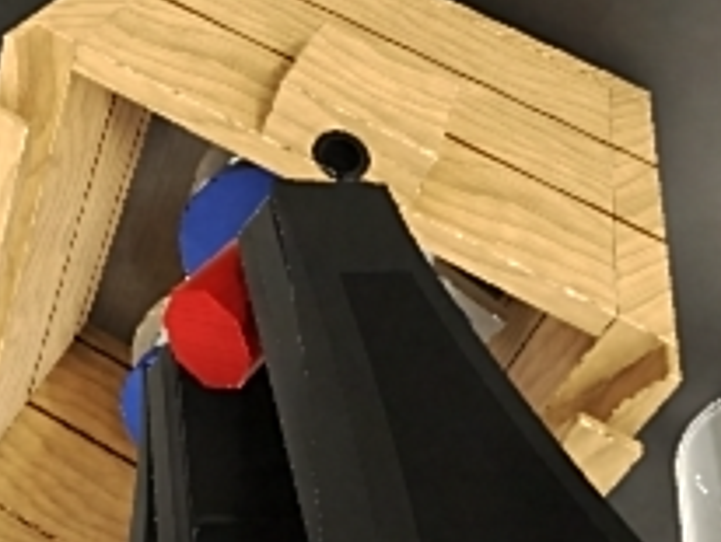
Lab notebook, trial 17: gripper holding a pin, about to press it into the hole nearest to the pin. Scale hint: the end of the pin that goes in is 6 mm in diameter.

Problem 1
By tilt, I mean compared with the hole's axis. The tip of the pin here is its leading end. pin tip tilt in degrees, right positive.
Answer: 15
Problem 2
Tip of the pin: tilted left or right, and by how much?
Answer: Right by 15°
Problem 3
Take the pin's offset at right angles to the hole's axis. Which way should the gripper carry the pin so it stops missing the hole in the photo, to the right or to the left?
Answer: It should carry it to the left.
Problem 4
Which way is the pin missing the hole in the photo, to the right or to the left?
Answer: It's missing it to the right.
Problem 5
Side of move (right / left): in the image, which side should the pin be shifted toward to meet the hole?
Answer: Left
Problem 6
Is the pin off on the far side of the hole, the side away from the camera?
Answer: Yes
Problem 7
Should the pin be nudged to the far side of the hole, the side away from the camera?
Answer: No
